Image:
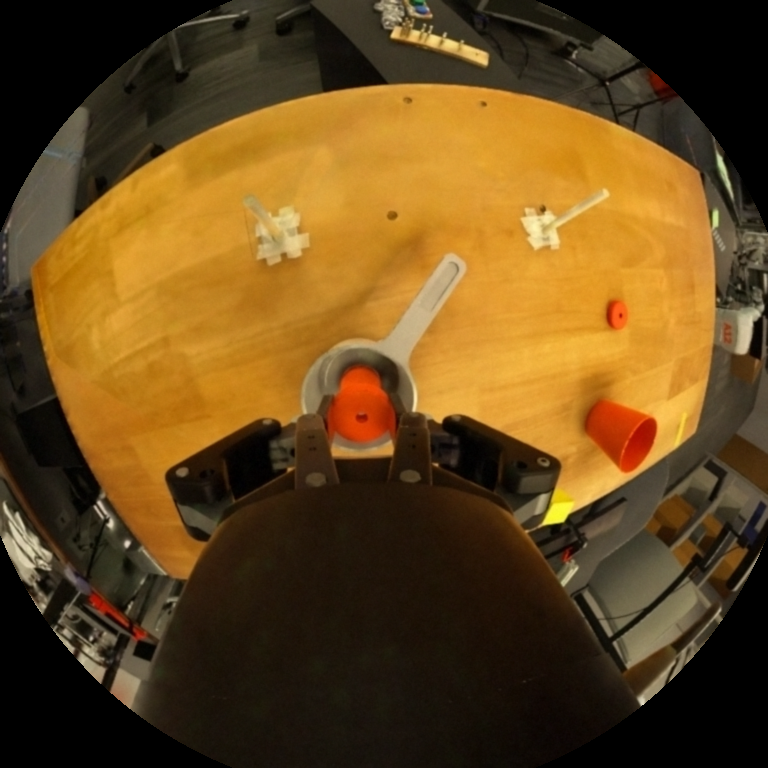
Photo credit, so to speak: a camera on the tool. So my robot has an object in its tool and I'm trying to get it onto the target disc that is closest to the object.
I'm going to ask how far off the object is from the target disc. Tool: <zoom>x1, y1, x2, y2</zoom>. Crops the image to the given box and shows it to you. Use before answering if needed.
<zoom>280, 300, 420, 440</zoom>
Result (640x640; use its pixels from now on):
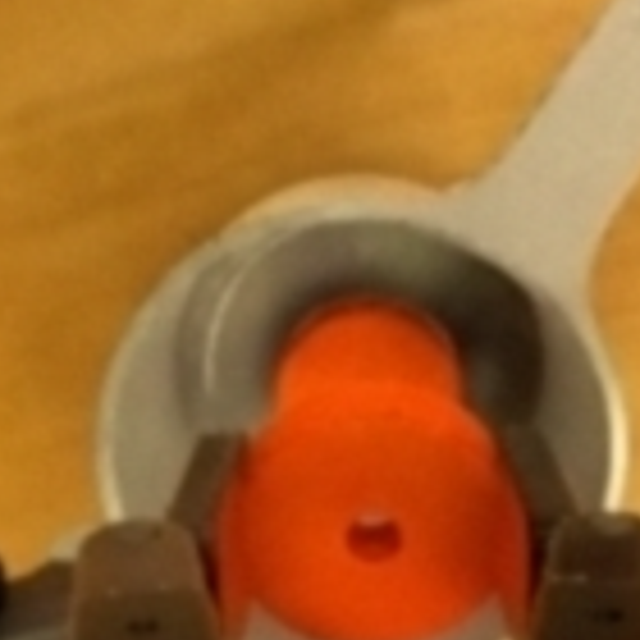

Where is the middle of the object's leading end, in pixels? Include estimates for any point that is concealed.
(371, 500)

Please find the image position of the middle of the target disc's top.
(368, 396)

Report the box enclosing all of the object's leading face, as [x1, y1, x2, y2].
[235, 378, 507, 610]

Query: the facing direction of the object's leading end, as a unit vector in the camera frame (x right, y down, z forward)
[-0.09, -0.43, 0.90]

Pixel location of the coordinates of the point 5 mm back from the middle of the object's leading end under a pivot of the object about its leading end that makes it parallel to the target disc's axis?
(372, 516)

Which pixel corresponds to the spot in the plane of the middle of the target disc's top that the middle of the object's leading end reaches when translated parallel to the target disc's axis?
(363, 336)

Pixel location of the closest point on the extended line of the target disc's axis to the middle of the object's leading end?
(379, 581)

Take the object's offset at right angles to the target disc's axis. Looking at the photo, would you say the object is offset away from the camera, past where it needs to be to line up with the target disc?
No

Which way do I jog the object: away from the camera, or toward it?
away

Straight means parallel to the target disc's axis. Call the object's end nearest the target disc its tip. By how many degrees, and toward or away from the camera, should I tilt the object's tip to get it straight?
7 degrees, away from the camera.

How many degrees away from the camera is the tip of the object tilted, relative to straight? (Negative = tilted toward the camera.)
-7°
